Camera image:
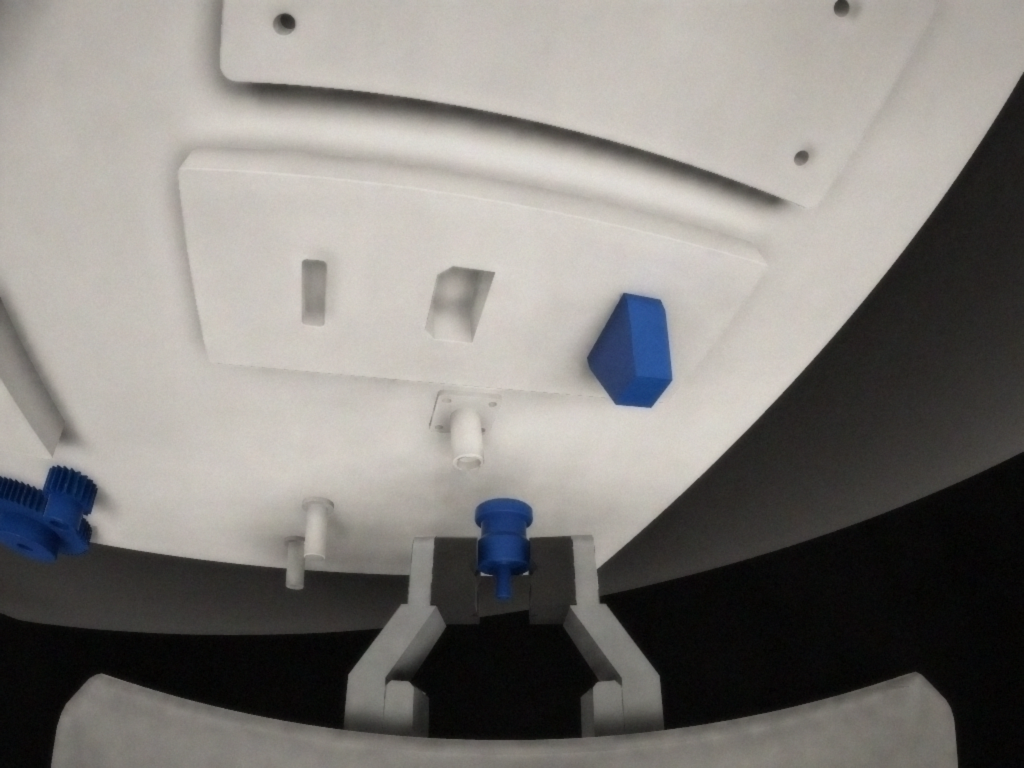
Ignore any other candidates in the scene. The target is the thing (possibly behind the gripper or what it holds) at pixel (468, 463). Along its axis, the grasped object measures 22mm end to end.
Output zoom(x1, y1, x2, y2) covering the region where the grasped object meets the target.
zoom(350, 380, 610, 640)
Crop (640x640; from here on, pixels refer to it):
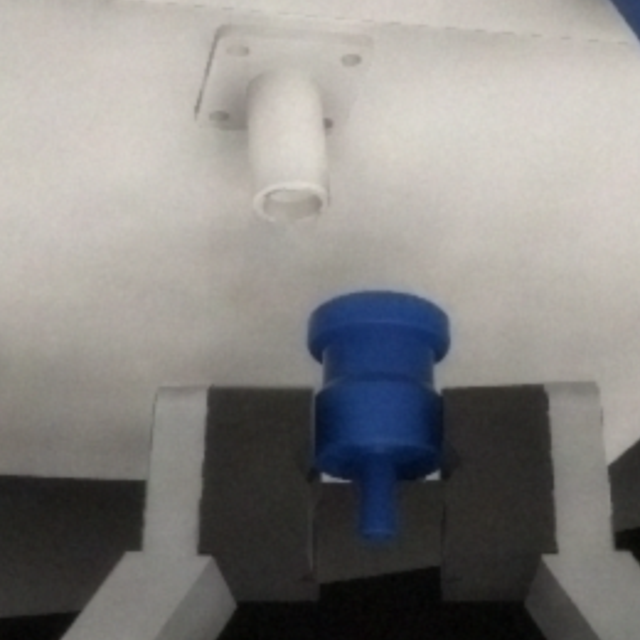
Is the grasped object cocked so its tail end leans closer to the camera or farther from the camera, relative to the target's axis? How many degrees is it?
0 degrees
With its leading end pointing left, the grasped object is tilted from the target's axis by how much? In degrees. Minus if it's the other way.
-6
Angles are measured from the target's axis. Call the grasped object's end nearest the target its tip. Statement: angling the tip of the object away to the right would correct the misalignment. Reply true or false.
false
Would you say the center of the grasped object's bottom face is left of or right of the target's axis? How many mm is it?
Right, 7.6 mm
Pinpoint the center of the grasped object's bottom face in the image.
(378, 320)
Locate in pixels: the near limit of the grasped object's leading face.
(377, 288)
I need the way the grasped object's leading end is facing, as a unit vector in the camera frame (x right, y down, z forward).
[0.00, -0.78, 0.62]
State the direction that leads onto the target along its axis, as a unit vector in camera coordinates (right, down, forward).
[-0.11, -0.78, 0.62]
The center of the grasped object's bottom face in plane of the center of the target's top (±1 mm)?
No
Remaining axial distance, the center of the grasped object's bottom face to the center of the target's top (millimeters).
14.1 mm
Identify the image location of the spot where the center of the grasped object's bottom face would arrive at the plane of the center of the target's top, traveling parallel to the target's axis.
(364, 199)
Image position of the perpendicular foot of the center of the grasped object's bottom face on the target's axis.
(302, 326)
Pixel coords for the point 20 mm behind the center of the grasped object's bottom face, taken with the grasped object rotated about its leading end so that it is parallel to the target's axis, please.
(401, 510)
